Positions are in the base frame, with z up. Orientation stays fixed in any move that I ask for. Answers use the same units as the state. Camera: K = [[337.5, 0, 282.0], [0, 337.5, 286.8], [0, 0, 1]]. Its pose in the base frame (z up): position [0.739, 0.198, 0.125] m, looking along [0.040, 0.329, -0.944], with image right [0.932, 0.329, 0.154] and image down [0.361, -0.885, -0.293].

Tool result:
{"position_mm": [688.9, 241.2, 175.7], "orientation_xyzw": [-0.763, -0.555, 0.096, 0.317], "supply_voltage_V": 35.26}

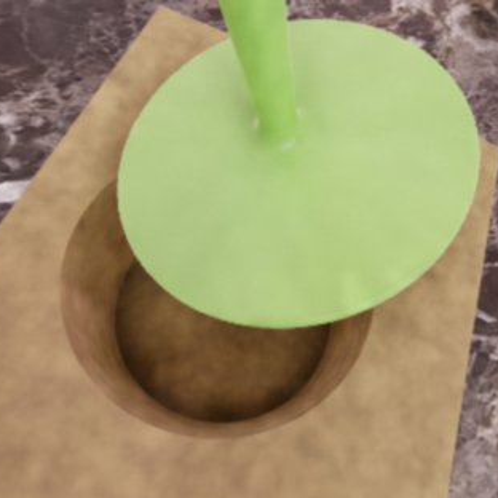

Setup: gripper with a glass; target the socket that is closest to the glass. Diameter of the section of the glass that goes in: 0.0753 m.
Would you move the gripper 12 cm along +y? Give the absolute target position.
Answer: [688.9, 361.2, 175.7]
